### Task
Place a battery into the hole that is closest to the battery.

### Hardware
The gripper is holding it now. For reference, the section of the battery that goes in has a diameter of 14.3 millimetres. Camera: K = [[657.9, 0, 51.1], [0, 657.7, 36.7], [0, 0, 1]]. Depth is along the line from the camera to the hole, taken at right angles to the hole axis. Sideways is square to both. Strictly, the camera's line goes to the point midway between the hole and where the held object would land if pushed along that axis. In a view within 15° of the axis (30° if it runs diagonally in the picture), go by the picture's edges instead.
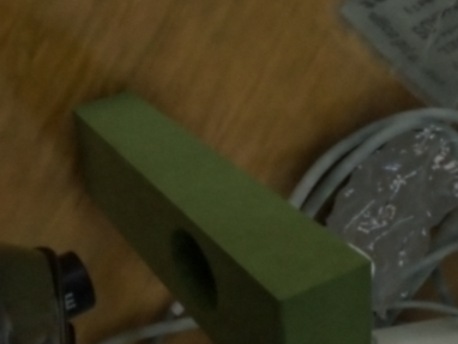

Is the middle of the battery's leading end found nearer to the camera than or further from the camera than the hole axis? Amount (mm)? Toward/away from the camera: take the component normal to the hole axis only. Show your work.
Leading end at (82, 278), hole at (193, 269)
Gap along the axis ≈ 23.5 mm
Pushed straight in, it lands at (169, 244)
Its miss has a component of 11.8 px further from the camera
Scale that way ≈ 1.51 px/mm
Offset = 11.8 / 1.51 = 7.8 mm
Answer: Further, 7.8 mm
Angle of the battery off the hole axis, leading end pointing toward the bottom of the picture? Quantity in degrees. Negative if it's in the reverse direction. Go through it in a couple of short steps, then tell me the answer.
Leading end at (82, 278)
10 mm back along its center line: (44, 296)
If it were straight, that would be at (43, 293)
The difference has a component of 2.8 px toward the bottom of the picture
At about 4.6 px/mm, that's 2.8 / 4.6 = 0.6 mm
Its rear end leans asin(0.6 / 10) = 3° that way, so its leading end points toward the top of the picture
Answer: -3
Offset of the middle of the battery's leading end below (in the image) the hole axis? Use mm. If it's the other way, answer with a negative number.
-7.1
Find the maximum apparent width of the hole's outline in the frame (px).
93 px
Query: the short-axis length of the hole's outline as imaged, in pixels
31 px
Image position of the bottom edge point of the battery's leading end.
(95, 308)
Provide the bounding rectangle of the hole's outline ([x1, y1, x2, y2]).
[170, 227, 217, 313]
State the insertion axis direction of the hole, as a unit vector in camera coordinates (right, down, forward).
[0.93, -0.25, 0.29]
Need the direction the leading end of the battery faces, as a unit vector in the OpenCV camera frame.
[0.90, -0.29, 0.33]
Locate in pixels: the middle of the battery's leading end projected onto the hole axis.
(101, 306)
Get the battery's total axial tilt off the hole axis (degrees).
4°
